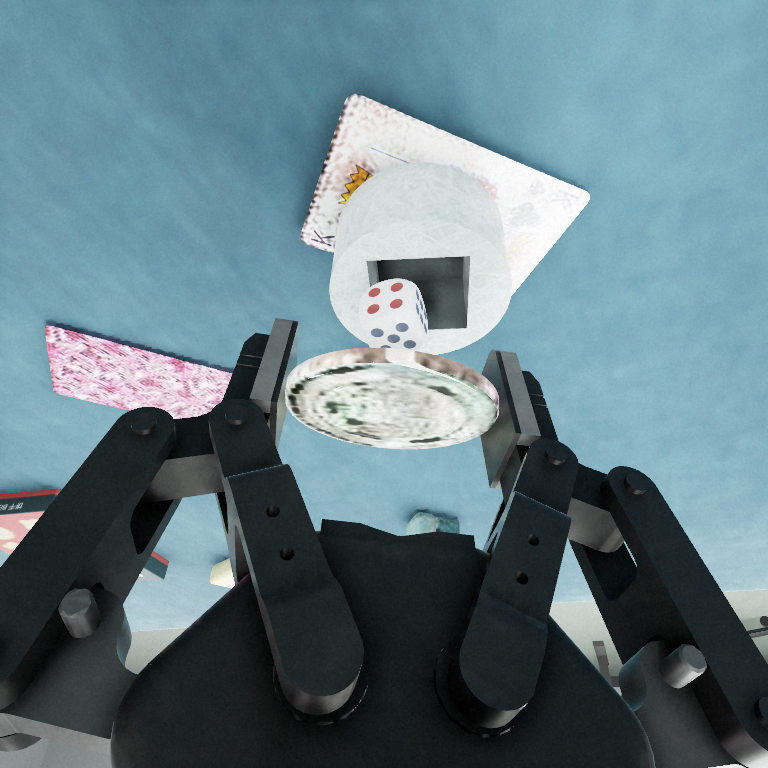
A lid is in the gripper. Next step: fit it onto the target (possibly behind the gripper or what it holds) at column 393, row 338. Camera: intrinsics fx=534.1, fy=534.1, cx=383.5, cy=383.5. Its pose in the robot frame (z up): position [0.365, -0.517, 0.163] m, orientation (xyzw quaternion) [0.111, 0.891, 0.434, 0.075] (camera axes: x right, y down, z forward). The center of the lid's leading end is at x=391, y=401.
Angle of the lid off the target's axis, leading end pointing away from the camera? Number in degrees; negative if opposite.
-11

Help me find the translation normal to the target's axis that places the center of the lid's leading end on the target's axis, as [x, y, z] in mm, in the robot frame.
[-1.4, -4.6, 0.0]

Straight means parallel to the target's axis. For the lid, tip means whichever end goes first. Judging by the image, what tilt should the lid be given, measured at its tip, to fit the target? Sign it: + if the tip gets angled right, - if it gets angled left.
-2°

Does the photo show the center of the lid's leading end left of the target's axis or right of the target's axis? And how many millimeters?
0 mm

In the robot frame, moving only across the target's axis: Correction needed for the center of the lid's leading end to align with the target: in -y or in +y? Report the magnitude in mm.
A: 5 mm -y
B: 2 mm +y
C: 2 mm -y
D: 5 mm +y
A

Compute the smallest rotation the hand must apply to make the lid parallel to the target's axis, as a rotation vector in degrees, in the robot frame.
[10, -5, 0]

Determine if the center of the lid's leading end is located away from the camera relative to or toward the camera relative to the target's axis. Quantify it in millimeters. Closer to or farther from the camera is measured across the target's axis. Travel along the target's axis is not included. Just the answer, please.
away, 5 mm

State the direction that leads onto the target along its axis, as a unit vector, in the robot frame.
[0.00, 0.00, -1.00]
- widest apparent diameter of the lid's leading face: 214 px
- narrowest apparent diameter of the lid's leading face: 90 px
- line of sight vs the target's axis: 47 deg
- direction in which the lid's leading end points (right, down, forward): [0.08, -0.89, 0.44]
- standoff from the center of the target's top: 20 mm
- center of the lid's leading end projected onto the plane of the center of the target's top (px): x=393, y=349
